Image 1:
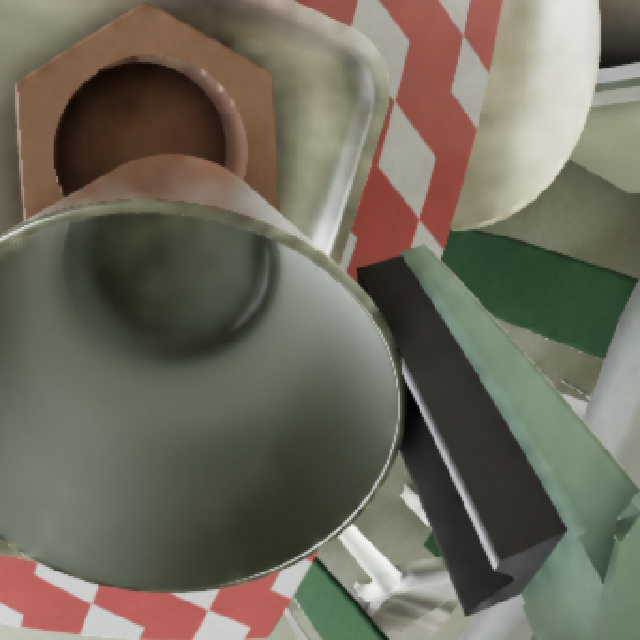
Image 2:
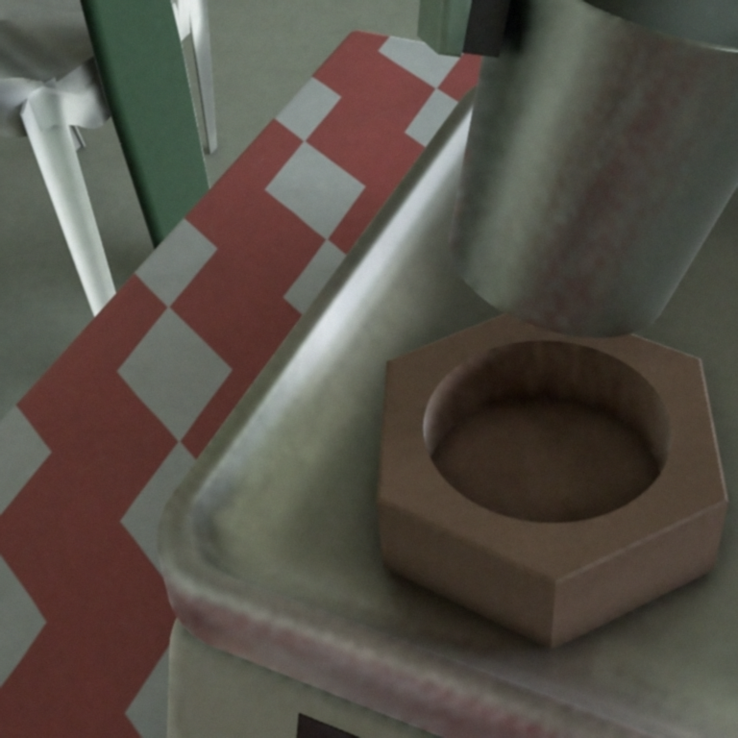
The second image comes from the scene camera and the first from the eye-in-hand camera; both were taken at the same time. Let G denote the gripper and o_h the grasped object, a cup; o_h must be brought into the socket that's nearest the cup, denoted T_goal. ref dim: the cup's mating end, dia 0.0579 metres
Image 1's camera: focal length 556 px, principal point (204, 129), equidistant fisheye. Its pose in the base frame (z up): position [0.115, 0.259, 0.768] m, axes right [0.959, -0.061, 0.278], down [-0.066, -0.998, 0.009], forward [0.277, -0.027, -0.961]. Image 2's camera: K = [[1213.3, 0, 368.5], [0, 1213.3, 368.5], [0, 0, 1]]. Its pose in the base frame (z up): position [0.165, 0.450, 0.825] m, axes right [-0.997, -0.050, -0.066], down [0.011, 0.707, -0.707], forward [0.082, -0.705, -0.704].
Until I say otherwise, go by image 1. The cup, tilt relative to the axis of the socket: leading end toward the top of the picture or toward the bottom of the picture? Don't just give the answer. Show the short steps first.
Leading end at (171, 258)
50 mm back along its center line: (162, 357)
If it were straight, that would be at (237, 325)
The difference has a component of 28.4 px toward the bottom of the picture
At about 5.34 px/mm, that's 28.4 / 5.34 = 5.3 mm
Its rear end leans asin(5.3 / 50) = 6° that way, so its leading end points toward the top of the picture
Final answer: Up

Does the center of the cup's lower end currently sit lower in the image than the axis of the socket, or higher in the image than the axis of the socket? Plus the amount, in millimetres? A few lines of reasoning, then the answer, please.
Leading end at (171, 258), socket at (153, 154)
Gap along the axis ≈ 29.2 mm
Pushed straight in, it lands at (150, 236)
Its miss has a component of 82.5 px toward the bottom of the picture
Scale that way ≈ 3.28 px/mm
Offset = 82.5 / 3.28 = 25.2 mm
Final answer: 25.2 mm lower

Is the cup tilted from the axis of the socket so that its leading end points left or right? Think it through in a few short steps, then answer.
Leading end at (171, 258)
50 mm back along its center line: (162, 357)
If it were straight, that would be at (237, 325)
The difference has a component of 72.9 px left
At about 5.73 px/mm, that's 72.9 / 5.73 = 12.7 mm
Its rear end leans asin(12.7 / 50) = 15° that way, so its leading end points right
Final answer: Right
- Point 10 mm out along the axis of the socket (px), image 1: (160, 155)
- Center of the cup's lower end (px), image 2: (556, 266)
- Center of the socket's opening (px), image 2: (546, 425)
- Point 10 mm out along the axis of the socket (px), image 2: (547, 396)
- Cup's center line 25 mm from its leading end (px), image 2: (589, 179)
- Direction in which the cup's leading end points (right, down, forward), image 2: [-0.20, 0.75, 0.63]
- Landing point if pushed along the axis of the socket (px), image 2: (552, 353)
